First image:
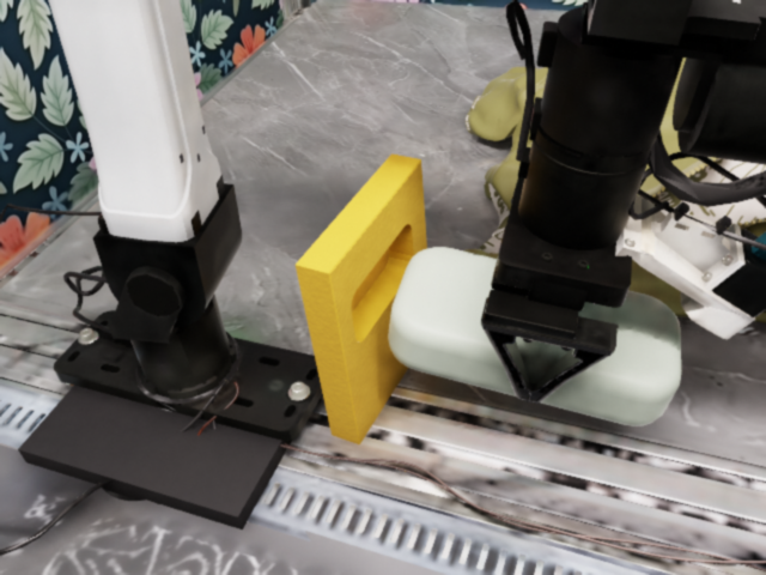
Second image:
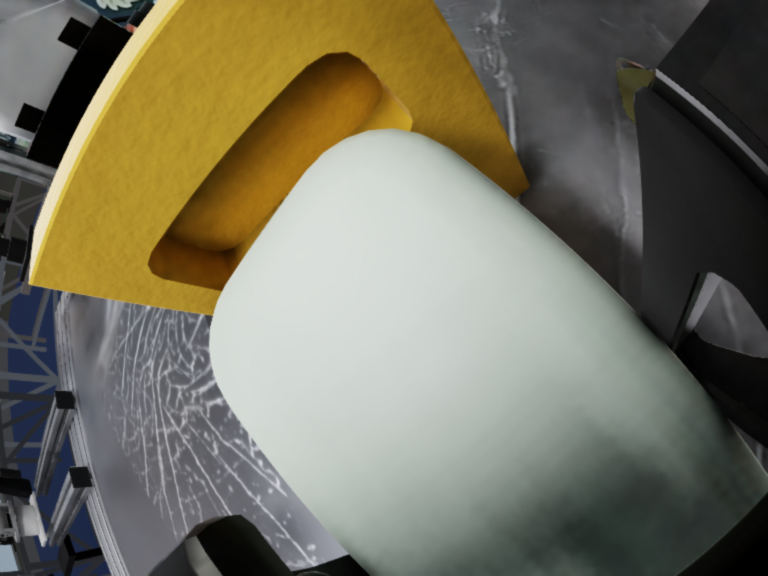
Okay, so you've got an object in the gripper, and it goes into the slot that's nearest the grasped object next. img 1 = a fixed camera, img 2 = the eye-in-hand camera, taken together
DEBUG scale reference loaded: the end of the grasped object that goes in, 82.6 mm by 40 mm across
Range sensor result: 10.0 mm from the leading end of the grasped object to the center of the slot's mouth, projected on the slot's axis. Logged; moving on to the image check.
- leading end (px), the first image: (397, 298)
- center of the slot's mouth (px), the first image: (384, 281)
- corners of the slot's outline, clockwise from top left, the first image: (410, 218), (414, 267), (357, 349), (349, 299)
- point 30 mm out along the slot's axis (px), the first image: (428, 293)
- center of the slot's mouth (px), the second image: (273, 195)
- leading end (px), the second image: (296, 236)
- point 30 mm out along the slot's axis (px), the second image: (310, 281)
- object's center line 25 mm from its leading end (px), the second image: (353, 298)
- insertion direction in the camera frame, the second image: [-0.44, -0.79, 0.41]
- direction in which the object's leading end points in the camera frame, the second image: [-0.66, -0.68, 0.31]
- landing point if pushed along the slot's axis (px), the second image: (286, 211)
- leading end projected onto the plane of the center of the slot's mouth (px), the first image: (383, 294)
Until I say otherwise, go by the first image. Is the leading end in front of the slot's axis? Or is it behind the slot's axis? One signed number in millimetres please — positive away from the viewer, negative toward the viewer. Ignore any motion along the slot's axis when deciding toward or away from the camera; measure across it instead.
3.6
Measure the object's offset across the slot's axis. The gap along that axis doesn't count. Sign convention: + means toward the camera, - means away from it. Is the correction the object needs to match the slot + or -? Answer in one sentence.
The correction is +.
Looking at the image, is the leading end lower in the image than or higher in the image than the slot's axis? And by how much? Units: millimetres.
7.8 mm lower
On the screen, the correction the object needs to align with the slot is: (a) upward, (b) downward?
(a) upward
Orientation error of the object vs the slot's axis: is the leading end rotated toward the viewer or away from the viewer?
toward
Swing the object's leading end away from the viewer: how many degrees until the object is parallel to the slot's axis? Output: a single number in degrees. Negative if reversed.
15
